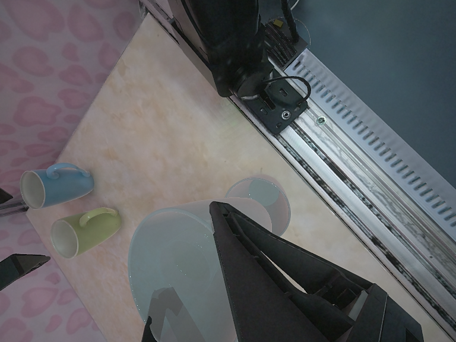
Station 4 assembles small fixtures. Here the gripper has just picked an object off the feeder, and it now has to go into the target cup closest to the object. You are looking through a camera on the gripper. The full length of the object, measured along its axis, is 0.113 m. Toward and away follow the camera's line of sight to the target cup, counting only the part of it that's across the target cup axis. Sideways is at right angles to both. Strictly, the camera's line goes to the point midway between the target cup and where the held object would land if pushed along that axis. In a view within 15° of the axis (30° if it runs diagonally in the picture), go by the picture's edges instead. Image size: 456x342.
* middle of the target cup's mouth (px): (254, 211)
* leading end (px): (246, 223)
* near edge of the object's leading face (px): (256, 200)
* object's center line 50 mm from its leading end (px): (227, 239)
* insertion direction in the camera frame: [0.30, -0.11, 0.95]
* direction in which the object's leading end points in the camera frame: [0.43, 0.00, 0.90]
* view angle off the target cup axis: 21.3 degrees
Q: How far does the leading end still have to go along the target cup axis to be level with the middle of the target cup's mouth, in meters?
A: Can't tell exactly at this size: about 0.0050 to 0.0260 m. A closer look would settle it.
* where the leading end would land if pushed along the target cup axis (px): (248, 219)
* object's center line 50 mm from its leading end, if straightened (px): (234, 246)
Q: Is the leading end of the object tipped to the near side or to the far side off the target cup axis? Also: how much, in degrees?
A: far side, 2.0 degrees
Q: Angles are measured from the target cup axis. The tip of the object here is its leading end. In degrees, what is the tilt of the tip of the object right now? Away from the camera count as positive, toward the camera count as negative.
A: +2.0°
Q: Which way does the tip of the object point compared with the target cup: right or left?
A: Right
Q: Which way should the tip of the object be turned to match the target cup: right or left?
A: Left
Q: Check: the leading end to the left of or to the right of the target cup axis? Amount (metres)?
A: left, 0.0031 m
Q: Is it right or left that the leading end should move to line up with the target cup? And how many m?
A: right, 0.0031 m
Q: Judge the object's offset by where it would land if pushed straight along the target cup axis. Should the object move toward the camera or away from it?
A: toward
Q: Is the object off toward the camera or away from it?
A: away
